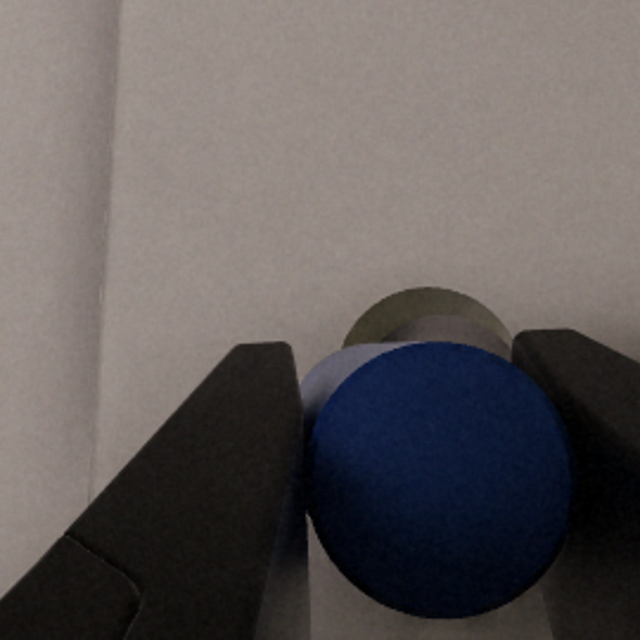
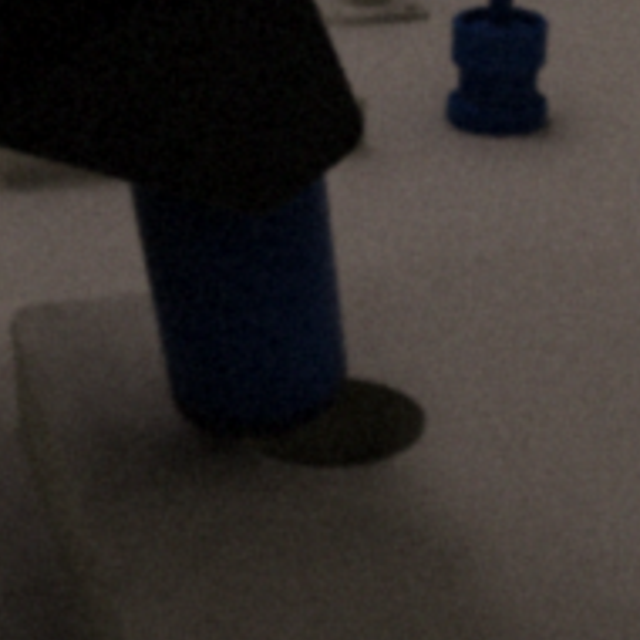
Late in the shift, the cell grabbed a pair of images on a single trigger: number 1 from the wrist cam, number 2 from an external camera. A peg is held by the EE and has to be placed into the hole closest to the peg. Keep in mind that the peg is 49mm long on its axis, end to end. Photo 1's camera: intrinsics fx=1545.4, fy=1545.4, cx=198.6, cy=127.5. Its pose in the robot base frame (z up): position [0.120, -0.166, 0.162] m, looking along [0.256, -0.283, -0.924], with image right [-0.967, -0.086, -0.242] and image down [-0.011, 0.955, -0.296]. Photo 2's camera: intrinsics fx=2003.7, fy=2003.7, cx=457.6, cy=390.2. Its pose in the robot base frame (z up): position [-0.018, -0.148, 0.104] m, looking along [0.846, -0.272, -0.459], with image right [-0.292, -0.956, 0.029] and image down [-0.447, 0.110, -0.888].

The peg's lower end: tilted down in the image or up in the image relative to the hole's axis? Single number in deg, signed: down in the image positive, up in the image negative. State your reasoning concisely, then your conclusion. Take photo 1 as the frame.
Lower end at [374, 433]
30 mm back along its center line: [408, 456]
If it were straight, that would be at [317, 385]
The difference has a component of 71.6 px down in the image
At about 14.2 px/mm, that's 71.6 / 14.2 = 5.0 mm
Its rear end leans asin(5.0 / 30) = 10° that way, so its lower end points up in the image
So: -10
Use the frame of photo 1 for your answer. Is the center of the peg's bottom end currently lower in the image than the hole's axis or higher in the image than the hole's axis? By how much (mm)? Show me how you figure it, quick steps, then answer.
Lower end at [374, 433], hole at [427, 378]
Gap along the axis ≈ 2.4 mm
Pushed straight in, it lands at [378, 436]
Its miss has a component of 56.0 px down in the image
Scale that way ≈ 11.04 px/mm
Offset = 56.0 / 11.04 = 5.1 mm
So: Lower, 5.1 mm
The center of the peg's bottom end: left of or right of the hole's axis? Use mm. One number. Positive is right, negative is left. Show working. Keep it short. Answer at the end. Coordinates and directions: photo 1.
Lower end at [374, 433], hole at [427, 378]
Gap along the axis ≈ 2.4 mm
Pushed straight in, it lands at [378, 436]
Its miss has a component of 51.9 px left
Scale that way ≈ 10.96 px/mm
Offset = 51.9 / 10.96 = 4.7 mm
So: -4.7
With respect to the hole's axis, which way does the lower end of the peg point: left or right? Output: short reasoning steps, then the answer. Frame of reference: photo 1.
Lower end at [374, 433]
30 mm back along its center line: [408, 456]
If it were straight, that would be at [317, 385]
The difference has a component of 86.9 px right
At about 13.98 px/mm, that's 86.9 / 13.98 = 6.2 mm
Its rear end leans asin(6.2 / 30) = 12° that way, so its lower end points left
So: Left
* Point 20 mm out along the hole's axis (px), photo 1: [401, 341]
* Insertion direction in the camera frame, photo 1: [0.24, 0.30, 0.92]
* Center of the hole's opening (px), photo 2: [330, 419]
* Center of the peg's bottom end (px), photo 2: [259, 380]
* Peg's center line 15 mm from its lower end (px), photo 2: [239, 248]
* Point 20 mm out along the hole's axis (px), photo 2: [330, 211]
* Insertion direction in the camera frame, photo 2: [-0.03, 0.89, 0.46]
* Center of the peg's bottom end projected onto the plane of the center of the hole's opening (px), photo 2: [260, 404]
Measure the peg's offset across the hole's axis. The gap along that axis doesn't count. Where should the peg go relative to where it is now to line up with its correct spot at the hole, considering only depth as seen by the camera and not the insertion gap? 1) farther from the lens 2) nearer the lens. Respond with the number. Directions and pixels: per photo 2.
2
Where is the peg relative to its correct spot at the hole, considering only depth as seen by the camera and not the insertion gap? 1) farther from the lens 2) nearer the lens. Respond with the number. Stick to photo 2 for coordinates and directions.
1
